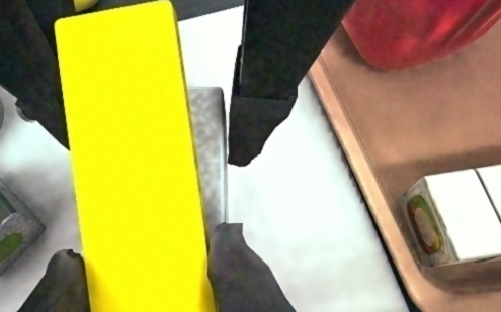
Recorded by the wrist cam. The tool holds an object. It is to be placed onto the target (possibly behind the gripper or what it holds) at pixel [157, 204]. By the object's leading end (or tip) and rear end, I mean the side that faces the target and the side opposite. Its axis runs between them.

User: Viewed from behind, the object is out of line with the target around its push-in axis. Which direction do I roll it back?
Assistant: Clockwise

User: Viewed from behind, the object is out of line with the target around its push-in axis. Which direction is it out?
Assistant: Counterclockwise

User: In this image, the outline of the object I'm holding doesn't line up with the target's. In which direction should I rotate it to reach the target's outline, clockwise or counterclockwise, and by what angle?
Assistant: Clockwise, 9°.

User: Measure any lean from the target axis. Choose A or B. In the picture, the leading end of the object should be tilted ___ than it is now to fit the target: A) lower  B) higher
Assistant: A

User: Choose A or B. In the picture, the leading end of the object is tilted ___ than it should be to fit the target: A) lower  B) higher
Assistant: B

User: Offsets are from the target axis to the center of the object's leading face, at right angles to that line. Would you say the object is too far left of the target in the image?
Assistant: No

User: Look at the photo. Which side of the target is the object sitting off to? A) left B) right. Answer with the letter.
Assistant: B
